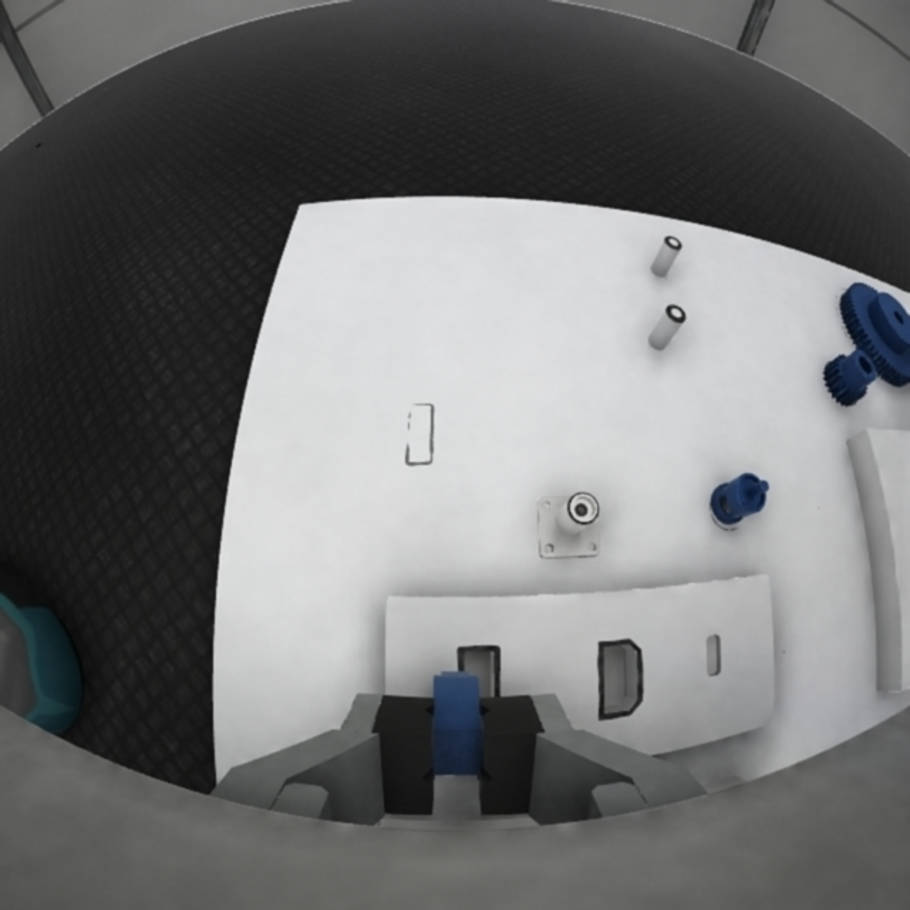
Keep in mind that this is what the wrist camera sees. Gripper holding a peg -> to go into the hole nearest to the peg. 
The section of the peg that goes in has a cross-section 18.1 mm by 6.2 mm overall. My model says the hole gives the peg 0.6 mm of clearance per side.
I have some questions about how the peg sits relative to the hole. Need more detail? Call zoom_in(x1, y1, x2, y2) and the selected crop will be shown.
zoom_in(380, 610, 530, 760)
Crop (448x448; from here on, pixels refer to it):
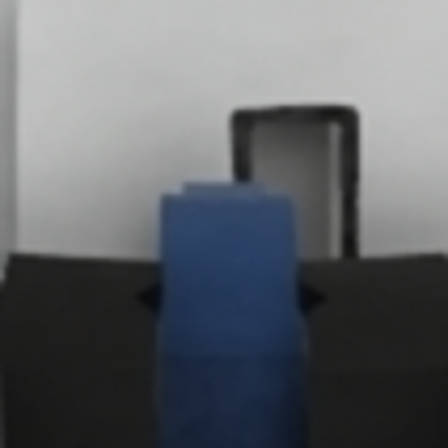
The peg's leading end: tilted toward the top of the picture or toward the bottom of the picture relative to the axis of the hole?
up
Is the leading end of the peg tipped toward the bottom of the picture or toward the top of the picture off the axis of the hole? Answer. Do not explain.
up
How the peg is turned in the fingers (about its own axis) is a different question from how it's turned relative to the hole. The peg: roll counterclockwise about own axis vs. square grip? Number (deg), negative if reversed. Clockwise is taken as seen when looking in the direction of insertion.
0
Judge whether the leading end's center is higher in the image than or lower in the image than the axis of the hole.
lower
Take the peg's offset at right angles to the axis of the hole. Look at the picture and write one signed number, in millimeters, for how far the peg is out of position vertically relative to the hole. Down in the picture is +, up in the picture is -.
+3 mm
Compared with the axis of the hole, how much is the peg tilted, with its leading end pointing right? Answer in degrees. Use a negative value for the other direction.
0
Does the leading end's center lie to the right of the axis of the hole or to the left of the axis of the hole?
left
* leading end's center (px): (223, 291)
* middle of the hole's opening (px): (296, 233)
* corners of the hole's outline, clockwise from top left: (251, 123), (341, 121), (341, 340), (250, 342)
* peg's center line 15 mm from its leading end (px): (227, 361)
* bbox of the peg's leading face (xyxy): [182, 182, 264, 395]
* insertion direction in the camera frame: [-0.02, 0.35, 0.94]
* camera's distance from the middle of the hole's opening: 11.5 cm
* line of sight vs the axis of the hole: 10 degrees
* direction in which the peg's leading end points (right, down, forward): [-0.02, 0.23, 0.97]
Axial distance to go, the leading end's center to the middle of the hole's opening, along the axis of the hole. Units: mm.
Hard to tell when looking along the axis: roughly 1 to 14 mm. A side view would settle it.
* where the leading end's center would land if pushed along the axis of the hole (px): (221, 270)
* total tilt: 7 degrees
